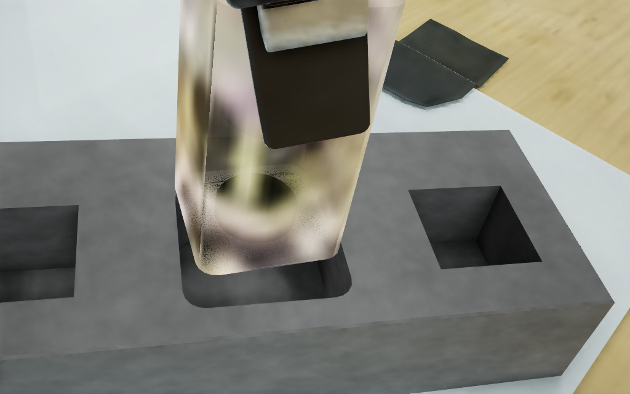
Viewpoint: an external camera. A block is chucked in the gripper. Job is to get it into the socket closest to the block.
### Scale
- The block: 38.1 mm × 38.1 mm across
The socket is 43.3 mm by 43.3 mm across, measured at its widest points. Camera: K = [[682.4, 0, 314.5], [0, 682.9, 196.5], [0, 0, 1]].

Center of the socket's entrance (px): (260, 237)
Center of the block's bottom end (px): (254, 216)
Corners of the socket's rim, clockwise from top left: (173, 184), (322, 178), (356, 295), (183, 309)
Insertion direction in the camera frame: [-0.13, 0.71, 0.69]
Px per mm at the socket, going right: 3.7
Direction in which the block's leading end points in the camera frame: [-0.16, 0.73, 0.67]
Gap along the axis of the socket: 2.5 mm
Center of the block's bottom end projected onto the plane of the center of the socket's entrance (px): (254, 223)

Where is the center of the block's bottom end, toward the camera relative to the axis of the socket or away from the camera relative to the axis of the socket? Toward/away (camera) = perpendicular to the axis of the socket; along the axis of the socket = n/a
Away

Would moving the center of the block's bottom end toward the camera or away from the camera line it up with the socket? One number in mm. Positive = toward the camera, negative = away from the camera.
4.9

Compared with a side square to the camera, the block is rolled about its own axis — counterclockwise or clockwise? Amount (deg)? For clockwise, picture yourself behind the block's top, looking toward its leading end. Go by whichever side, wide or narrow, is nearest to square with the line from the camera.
21° counterclockwise

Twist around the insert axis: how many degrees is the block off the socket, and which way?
7°, counterclockwise

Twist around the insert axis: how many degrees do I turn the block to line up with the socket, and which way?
7°, clockwise

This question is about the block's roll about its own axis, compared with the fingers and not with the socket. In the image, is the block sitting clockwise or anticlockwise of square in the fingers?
anticlockwise

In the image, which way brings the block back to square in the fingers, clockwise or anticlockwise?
clockwise

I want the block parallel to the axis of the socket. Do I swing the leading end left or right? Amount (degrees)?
1° right

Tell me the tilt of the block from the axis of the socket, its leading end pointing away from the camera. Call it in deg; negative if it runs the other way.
-2

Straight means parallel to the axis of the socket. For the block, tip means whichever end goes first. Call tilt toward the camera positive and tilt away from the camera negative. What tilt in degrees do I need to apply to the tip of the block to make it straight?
-2°

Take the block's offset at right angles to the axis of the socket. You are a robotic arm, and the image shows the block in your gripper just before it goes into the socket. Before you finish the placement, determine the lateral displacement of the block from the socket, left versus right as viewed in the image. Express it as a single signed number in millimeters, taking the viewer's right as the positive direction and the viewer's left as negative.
-2.2 mm

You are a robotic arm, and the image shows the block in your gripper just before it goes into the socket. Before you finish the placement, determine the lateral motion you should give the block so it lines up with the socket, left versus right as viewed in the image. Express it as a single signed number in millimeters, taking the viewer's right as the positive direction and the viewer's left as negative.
+2.2 mm
